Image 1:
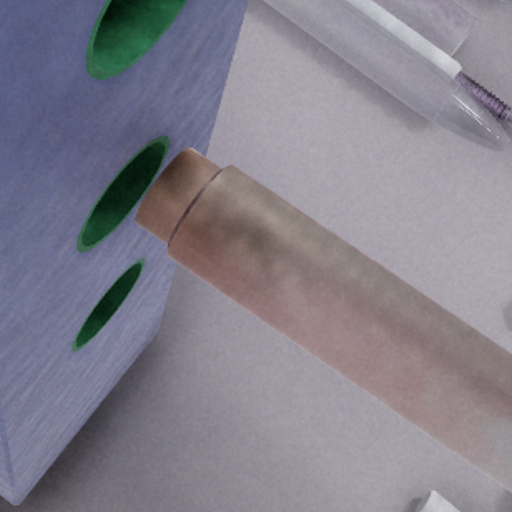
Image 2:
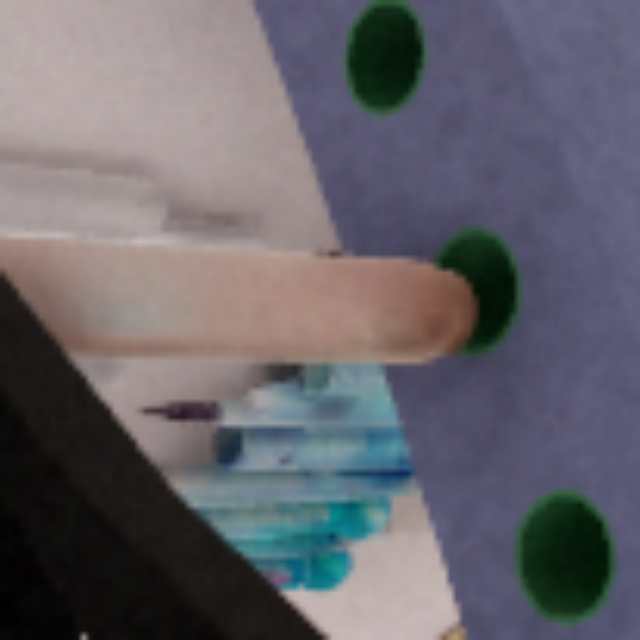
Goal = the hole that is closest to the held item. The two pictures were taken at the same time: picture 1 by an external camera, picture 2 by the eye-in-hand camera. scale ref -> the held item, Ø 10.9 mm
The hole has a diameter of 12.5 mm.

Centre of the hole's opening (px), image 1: (125, 193)
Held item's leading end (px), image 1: (164, 185)
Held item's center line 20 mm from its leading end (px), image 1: (328, 297)
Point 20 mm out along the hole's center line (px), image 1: (288, 308)
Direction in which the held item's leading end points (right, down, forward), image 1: [-0.83, -0.55, 0.06]
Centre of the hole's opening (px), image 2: (473, 291)
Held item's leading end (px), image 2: (446, 313)
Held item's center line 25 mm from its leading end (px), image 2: (273, 306)
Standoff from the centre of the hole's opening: 2.7 mm
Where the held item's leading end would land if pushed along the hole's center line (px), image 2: (463, 313)
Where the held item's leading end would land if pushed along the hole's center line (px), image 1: (142, 169)
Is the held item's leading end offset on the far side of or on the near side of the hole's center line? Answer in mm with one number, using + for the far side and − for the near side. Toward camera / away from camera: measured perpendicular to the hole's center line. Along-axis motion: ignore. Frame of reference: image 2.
1.5
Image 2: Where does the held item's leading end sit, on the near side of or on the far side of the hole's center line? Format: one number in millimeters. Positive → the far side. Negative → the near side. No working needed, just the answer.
1.5
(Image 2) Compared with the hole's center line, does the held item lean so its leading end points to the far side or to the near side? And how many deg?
1° to the near side
